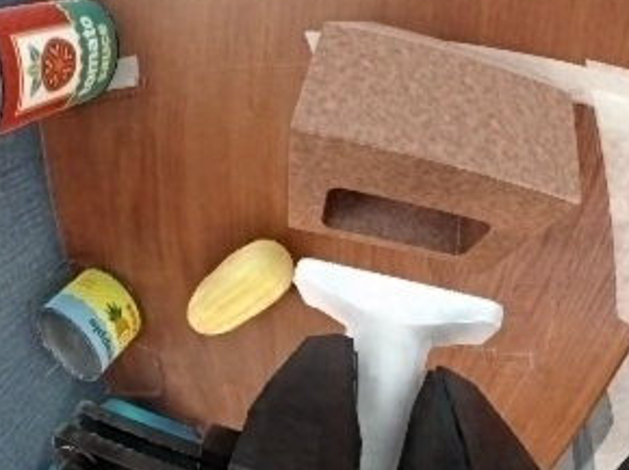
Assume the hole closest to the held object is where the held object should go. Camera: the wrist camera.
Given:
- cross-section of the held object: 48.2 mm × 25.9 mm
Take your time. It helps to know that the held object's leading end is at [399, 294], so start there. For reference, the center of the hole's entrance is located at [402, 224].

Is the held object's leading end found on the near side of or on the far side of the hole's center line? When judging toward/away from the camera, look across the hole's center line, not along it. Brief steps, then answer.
Leading end at [399, 294], hole at [402, 224]
Gap along the axis ≈ 32.8 mm
Pushed straight in, it lands at [414, 180]
Its miss has a component of 45.3 px to the near side
Scale that way ≈ 1.58 px/mm
Offset = 45.3 / 1.58 = 28.7 mm
So: Near side
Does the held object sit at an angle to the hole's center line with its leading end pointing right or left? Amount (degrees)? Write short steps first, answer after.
Leading end at [399, 294]
30 mm back along its center line: [368, 415]
If it were straight, that would be at [380, 418]
The difference has a component of 11.7 px left
At about 4.33 px/mm, that's 11.7 / 4.33 = 2.7 mm
Its rear end leans asin(2.7 / 30) = 5° that way, so its leading end points right
So: 5° right
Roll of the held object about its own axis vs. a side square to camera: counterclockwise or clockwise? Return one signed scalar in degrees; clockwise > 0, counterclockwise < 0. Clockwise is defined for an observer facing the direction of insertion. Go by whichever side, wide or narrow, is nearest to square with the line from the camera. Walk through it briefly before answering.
Across its leading end, its midline runs from [304, 273] to [494, 317]
Square to the camera, that would run from [304, 272] to [493, 317]
So it's rolled about 1° counterclockwise
So: -1
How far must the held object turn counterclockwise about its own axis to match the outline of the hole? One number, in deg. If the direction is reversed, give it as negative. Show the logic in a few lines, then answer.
Across its leading end, its midline runs from [304, 273] to [494, 317]
Matched to the hole, that would run from [303, 267] to [488, 321]
So it's rolled about 11° counterclockwise
So: -11
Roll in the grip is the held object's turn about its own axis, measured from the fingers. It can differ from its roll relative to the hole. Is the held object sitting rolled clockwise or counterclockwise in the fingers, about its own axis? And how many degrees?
12° counterclockwise
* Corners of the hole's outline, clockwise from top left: [327, 185], [496, 224], [461, 257], [320, 226]
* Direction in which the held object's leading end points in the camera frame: [0.25, -0.93, 0.27]
